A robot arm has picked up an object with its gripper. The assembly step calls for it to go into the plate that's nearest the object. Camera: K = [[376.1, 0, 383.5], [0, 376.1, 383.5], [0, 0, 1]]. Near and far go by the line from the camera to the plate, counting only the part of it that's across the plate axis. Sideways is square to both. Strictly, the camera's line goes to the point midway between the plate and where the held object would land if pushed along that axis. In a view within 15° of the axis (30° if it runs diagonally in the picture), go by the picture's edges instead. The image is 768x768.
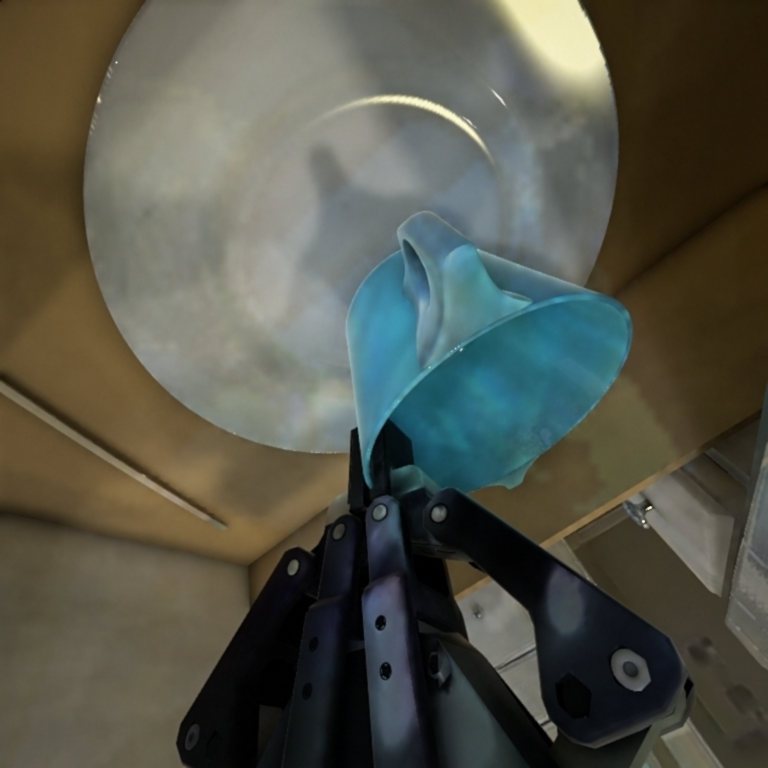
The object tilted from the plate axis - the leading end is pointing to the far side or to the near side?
Near side
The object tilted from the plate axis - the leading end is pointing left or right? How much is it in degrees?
Left, 1°
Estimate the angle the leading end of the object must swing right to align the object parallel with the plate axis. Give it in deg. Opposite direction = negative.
+1
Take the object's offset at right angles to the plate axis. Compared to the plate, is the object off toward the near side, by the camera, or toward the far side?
Toward the far side, 9.6 mm.
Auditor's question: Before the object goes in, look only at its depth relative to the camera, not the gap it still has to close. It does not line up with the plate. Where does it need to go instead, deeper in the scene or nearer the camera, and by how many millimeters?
Nearer the camera, 9.6 mm
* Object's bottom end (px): [417, 311]
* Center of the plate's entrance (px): [397, 294]
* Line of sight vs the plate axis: 33°
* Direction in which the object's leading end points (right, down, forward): [-0.38, -0.68, 0.62]
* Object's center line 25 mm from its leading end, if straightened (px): [439, 342]
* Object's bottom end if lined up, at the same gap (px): [402, 300]
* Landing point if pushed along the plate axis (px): [412, 305]
